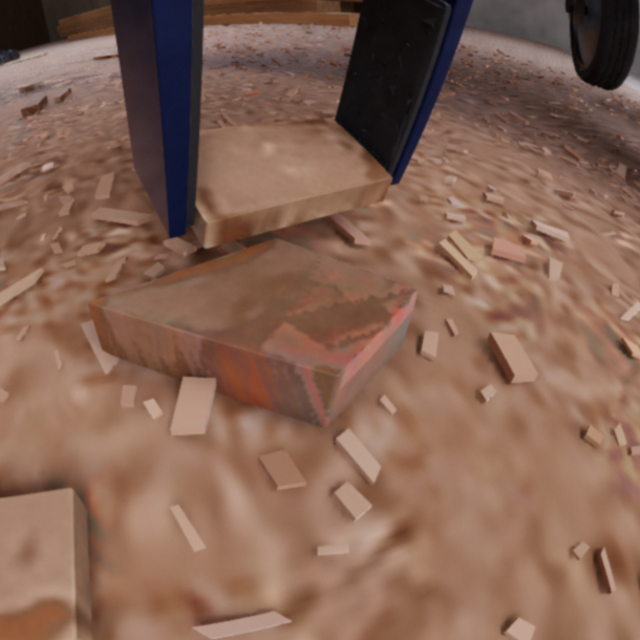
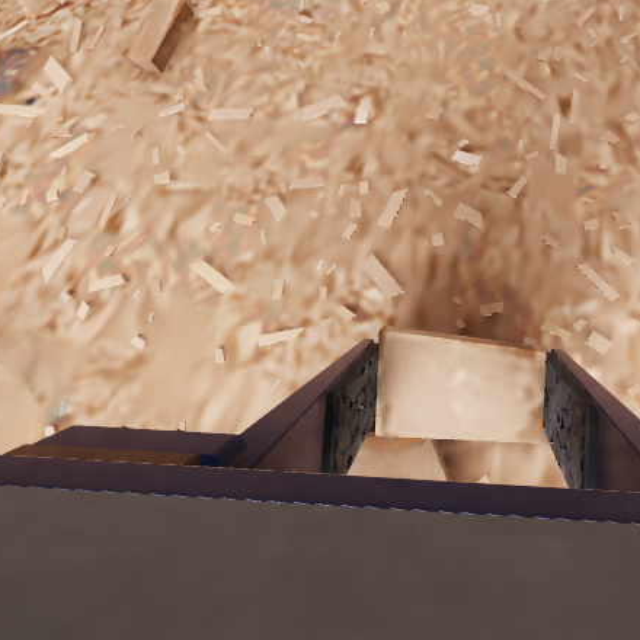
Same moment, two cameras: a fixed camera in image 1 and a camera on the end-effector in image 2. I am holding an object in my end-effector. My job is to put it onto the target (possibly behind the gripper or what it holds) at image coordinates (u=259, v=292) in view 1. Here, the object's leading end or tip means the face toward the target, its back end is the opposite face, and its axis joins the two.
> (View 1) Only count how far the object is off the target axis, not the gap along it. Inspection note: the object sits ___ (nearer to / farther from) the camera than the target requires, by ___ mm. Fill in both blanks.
Farther from, 41.0 mm

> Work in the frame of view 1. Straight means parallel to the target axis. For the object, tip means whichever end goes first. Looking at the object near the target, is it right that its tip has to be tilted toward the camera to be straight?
Yes

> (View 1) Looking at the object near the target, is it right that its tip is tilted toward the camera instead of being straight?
No

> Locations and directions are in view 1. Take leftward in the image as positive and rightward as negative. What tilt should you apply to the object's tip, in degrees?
-10°

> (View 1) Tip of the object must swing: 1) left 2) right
2

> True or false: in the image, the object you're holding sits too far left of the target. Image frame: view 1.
False

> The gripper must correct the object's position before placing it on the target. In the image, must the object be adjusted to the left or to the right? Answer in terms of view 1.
To the left
